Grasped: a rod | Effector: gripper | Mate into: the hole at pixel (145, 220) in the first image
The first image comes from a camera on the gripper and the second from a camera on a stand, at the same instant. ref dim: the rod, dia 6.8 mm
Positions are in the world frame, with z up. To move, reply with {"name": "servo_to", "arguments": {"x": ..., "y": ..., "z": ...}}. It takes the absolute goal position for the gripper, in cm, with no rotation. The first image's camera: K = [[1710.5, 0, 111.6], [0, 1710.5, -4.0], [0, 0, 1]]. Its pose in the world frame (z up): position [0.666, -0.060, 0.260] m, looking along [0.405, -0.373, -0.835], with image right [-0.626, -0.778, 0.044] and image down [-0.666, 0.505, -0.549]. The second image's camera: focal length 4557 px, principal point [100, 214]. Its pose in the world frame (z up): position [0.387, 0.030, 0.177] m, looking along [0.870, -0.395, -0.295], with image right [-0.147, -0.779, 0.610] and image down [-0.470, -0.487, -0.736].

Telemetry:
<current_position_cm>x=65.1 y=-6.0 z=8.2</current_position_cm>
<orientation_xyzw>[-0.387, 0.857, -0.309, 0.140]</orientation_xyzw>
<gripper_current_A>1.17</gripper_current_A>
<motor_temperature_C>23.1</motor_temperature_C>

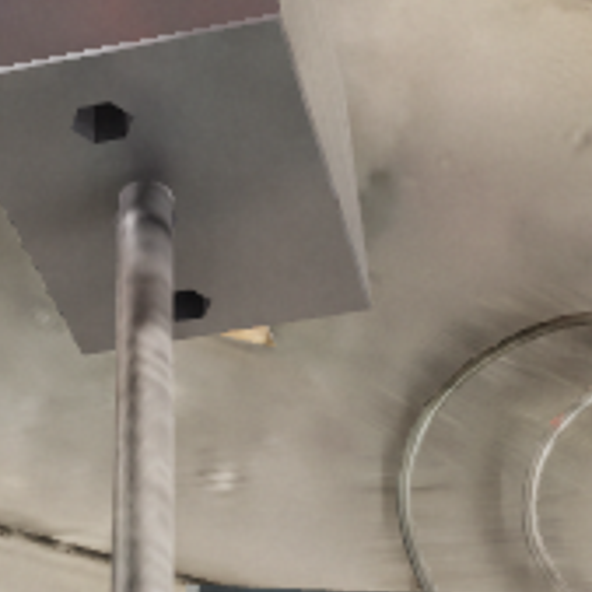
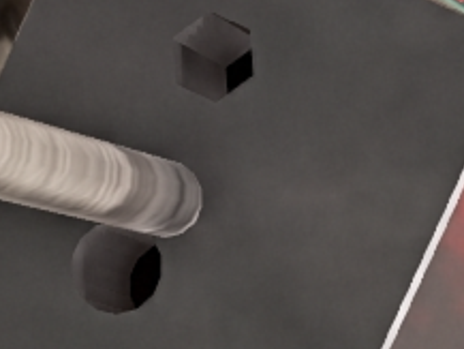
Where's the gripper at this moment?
x=65.1 y=-6.0 z=8.2
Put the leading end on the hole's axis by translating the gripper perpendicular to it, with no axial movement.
{"name": "servo_to", "arguments": {"x": 65.0, "y": -5.9, "z": 7.5}}
